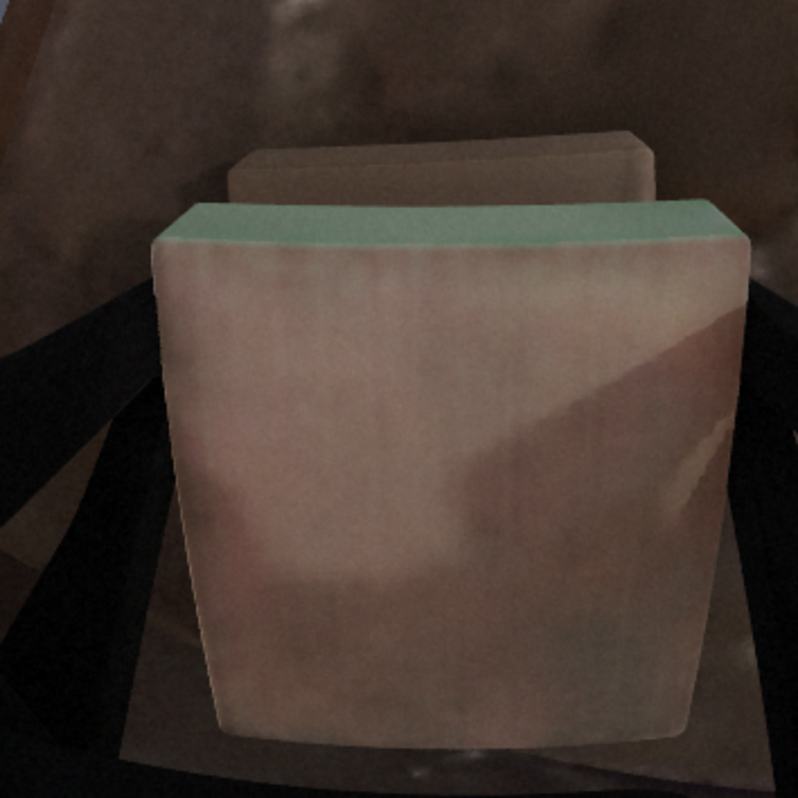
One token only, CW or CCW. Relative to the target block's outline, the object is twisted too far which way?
CW

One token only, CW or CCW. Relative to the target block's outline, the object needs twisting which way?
CCW
